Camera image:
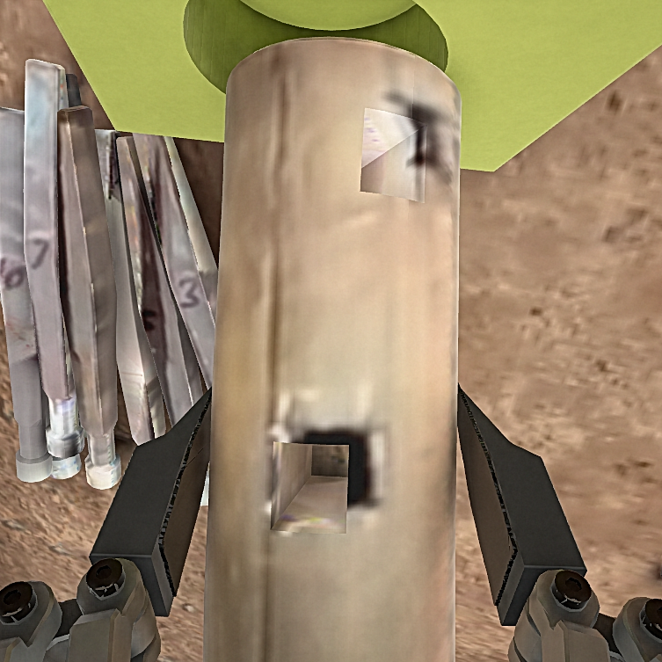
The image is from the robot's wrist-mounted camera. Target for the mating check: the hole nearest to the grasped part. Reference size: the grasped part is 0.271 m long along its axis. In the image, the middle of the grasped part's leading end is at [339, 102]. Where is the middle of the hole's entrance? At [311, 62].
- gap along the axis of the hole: 2.7 mm
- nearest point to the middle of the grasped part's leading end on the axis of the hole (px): [311, 72]
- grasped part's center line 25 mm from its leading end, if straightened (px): [334, 191]
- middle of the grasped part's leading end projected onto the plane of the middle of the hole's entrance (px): [339, 92]

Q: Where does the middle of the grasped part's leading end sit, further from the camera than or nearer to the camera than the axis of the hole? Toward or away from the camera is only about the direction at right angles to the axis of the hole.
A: further

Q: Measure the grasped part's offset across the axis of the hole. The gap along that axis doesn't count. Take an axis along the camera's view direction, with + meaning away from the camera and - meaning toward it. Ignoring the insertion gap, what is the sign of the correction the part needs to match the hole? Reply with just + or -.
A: -

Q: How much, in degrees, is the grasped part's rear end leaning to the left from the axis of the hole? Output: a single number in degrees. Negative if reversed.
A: -1

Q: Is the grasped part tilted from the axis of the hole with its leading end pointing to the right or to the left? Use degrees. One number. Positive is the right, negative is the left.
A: -1

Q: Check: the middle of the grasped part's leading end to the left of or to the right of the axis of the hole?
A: right

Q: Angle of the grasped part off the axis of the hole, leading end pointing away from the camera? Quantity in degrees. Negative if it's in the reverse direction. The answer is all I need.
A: 0
